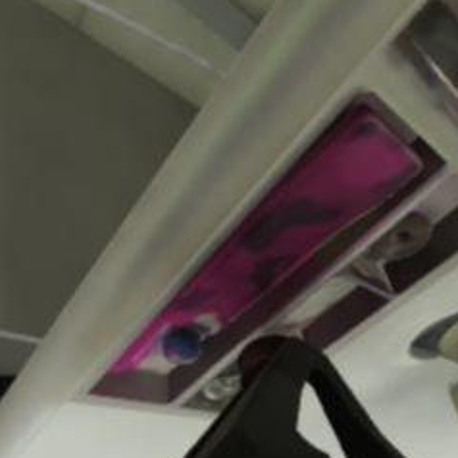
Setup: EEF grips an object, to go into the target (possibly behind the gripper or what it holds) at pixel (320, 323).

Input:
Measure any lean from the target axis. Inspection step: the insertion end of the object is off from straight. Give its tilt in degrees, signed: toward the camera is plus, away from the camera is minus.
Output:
-12.3°

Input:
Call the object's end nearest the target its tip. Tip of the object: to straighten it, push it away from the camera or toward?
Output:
Toward

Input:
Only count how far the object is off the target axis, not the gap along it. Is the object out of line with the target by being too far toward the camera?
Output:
Yes

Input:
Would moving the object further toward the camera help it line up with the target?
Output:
No

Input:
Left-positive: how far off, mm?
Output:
19.6 mm
